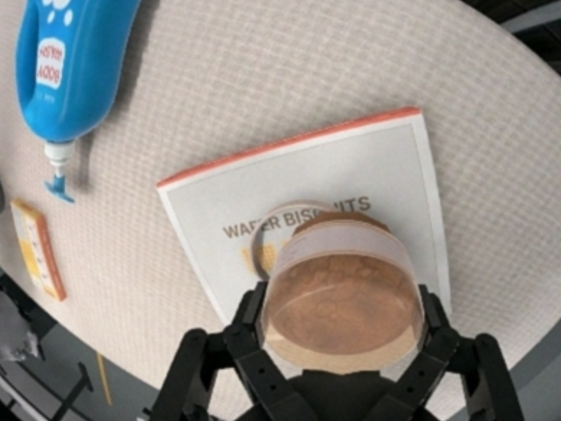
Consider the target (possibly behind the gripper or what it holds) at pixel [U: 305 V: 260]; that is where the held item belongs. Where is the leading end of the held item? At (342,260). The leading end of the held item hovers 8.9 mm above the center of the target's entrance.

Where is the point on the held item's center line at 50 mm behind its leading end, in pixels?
(342,321)
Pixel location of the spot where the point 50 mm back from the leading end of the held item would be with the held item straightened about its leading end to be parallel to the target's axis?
(337,312)
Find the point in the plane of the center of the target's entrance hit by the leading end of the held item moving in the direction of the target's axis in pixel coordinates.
(342,254)
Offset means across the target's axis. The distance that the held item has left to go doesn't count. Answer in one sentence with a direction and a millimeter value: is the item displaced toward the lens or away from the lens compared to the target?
It is displaced 10.5 mm toward the lens.
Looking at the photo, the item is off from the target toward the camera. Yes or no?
Yes
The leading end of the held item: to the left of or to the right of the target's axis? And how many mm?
Right, 24.5 mm
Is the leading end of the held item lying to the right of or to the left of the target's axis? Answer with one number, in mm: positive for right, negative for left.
24.5
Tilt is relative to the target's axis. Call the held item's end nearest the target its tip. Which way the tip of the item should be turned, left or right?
It should be turned to the right.
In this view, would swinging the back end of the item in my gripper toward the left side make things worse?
No
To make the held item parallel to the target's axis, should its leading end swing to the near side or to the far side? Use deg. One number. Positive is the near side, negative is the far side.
-7
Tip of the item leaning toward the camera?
Yes
